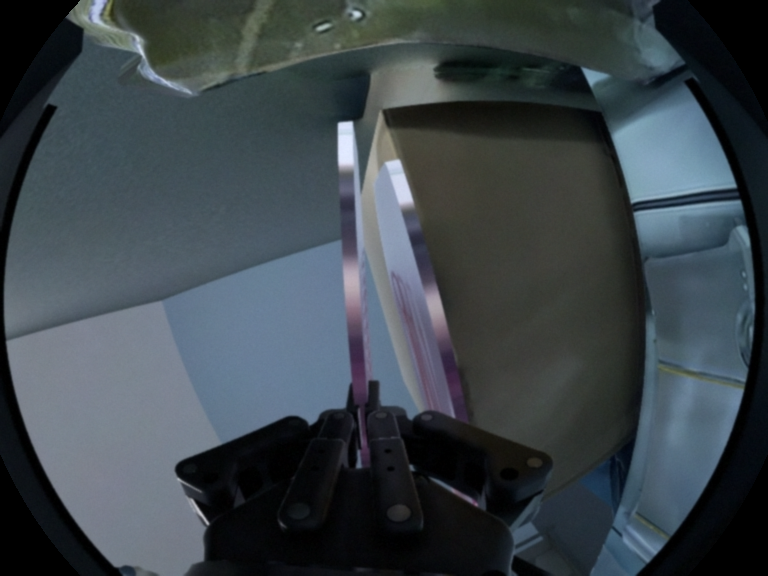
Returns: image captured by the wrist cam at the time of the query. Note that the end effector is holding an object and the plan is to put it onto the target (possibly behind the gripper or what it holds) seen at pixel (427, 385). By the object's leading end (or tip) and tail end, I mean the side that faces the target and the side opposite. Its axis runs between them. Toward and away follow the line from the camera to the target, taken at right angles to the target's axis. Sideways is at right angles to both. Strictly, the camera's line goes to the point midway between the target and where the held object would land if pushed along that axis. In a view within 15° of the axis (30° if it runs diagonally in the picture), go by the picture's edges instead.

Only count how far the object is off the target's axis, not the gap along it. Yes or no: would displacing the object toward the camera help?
No
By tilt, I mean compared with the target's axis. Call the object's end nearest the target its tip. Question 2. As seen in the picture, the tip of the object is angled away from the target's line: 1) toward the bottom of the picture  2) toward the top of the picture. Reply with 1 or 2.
1
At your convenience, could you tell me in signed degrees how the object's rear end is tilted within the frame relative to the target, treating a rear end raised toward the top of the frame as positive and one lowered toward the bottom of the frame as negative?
+13.9°
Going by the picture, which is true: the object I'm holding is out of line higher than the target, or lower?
higher
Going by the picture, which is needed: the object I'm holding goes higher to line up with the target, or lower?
lower
